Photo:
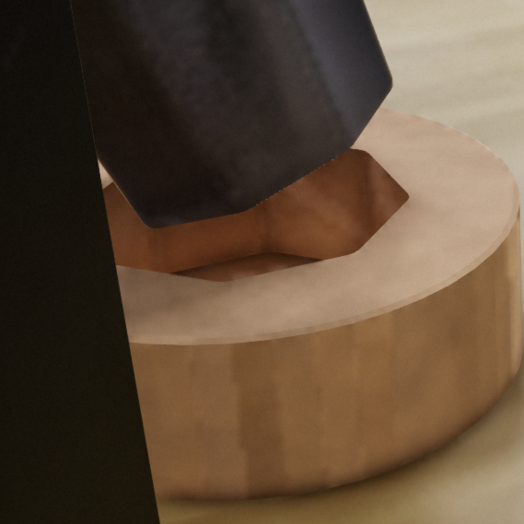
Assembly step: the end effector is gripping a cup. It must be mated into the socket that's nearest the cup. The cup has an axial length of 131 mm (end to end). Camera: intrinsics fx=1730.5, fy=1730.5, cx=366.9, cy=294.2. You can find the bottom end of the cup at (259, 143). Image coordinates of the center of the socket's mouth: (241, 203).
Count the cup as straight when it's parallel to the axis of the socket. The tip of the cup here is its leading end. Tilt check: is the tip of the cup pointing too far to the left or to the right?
right

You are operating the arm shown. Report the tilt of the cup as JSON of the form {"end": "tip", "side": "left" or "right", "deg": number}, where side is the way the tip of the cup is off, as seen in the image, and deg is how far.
{"end": "tip", "side": "right", "deg": 21.1}

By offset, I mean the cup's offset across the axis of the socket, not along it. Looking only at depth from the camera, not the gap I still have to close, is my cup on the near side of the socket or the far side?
It's on the far side.

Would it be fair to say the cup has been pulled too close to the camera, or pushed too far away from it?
pushed

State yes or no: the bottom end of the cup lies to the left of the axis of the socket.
no

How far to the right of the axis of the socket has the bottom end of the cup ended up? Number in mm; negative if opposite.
4

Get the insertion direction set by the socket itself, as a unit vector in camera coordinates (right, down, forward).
[0.06, 0.88, 0.47]

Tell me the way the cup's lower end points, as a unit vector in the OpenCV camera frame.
[0.42, 0.79, 0.46]

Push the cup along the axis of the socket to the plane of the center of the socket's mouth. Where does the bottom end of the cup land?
(263, 190)

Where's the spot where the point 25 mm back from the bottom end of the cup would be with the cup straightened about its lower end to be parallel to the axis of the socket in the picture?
(245, 8)
